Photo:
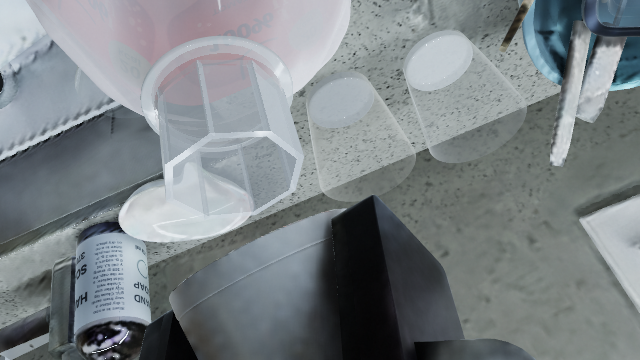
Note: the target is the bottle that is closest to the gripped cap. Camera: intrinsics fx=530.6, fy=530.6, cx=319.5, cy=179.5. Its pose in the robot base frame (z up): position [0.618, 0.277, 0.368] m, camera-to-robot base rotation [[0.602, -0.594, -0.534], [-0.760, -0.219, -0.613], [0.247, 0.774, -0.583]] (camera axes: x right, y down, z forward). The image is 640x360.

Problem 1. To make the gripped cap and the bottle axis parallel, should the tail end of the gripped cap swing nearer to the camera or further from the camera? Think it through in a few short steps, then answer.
If it were straight, the gripped cap would be seen about 60° from end-on
It's seen about 81° from end-on
Its tail end leans 81 - 60 = 21° further from the camera, so its leading end points nearer to the camera
Answer: Nearer
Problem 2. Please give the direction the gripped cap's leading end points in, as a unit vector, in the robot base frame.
[0.13, 0.38, -0.92]
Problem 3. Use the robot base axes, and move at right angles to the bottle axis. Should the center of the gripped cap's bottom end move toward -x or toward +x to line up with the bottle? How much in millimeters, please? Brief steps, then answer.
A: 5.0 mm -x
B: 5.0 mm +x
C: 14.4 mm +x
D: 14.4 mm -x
Move to the right ≈ -2.2 mm, along [0.63, -0.78, 0.00]
Move further from the camera ≈ 4.6 mm, along [-0.78, -0.63, 0.00]
x: -2.2 × 0.63 + 4.6 × -0.78 = -5.0 mm
Answer: A
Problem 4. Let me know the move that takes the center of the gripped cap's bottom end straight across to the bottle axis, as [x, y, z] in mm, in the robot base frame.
[-5.0, -1.1, 0.0]
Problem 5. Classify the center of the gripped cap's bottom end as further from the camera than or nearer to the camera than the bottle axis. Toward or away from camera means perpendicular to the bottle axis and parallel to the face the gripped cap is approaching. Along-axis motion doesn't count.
Nearer
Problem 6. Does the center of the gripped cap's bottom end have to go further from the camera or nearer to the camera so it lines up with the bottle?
Further
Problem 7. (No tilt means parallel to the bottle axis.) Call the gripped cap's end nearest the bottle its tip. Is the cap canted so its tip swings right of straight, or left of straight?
Left
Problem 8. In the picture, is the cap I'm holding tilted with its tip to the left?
Yes
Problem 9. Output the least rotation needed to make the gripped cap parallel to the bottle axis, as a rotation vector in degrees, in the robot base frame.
[-22, 8, 0]
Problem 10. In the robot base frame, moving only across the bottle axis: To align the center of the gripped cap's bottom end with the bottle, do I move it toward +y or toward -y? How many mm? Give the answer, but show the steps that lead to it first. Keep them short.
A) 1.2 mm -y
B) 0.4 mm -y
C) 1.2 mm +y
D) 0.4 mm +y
Move to the right ≈ -2.2 mm, along [0.63, -0.78, 0.00]
Move further from the camera ≈ 4.6 mm, along [-0.78, -0.63, 0.00]
y: -2.2 × -0.78 + 4.6 × -0.63 = -1.2 mm
Answer: A
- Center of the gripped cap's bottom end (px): (263, 254)
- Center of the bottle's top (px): (235, 178)
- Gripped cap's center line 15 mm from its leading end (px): (302, 339)
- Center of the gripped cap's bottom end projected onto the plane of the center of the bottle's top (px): (243, 161)
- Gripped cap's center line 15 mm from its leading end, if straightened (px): (282, 340)
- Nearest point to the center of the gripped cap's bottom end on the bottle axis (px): (253, 270)
